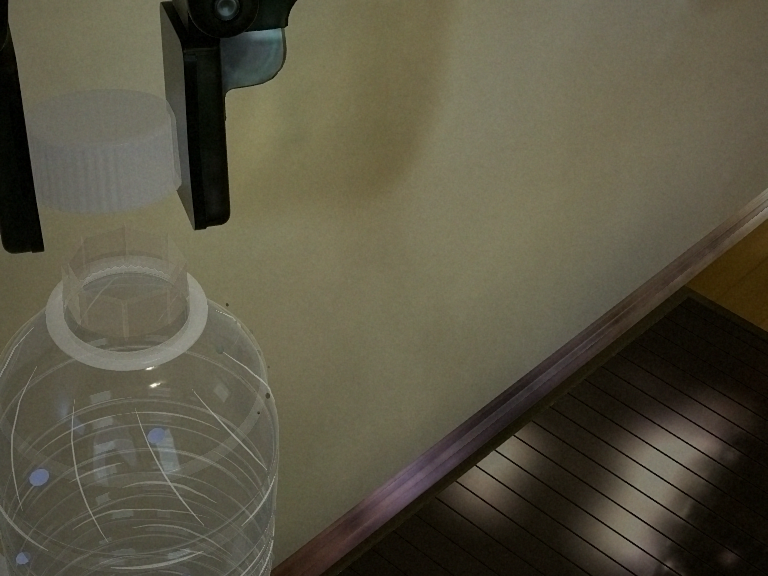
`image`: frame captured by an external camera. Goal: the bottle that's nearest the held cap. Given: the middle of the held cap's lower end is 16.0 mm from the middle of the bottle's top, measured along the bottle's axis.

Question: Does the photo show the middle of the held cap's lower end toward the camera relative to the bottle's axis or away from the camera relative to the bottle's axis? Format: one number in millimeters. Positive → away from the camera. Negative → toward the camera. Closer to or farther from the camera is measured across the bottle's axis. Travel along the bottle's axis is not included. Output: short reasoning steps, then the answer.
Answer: Lower end at x=105, y=181, bottle at x=124, y=262
Gap along the axis ≈ 16.0 mm
Pushed straight on, it lands at x=110, y=244
Its miss has a component of 18.7 px away from the camera
Scale that way ≈ 3.42 px/mm
Offset = 18.7 / 3.42 = 5.5 mm
=> 5.5
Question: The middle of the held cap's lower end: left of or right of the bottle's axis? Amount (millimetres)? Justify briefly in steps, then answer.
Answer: Lower end at x=105, y=181, bottle at x=124, y=262
Gap along the axis ≈ 16.0 mm
Pushed straight on, it lands at x=110, y=244
Its miss has a component of 13.0 px left
Scale that way ≈ 5.22 px/mm
Offset = 13.0 / 5.22 = 2.5 mm
=> Left, 2.5 mm
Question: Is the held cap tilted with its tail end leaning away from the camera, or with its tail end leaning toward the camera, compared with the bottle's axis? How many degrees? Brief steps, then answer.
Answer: If it were straight, the held cap would be seen about 51° from end-on
It's seen about 66° from end-on
Its tail end leans 66 - 51 = 15° away from the camera, so its lower end points toward the camera
=> Away, 15°
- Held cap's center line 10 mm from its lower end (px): x=100, y=131
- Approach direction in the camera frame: [-0.09, 0.72, 0.68]
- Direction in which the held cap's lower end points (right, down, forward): [-0.01, 0.87, 0.49]
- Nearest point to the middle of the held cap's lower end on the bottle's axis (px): x=120, y=198
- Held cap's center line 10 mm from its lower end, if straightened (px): x=102, y=138
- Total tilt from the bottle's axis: 15°
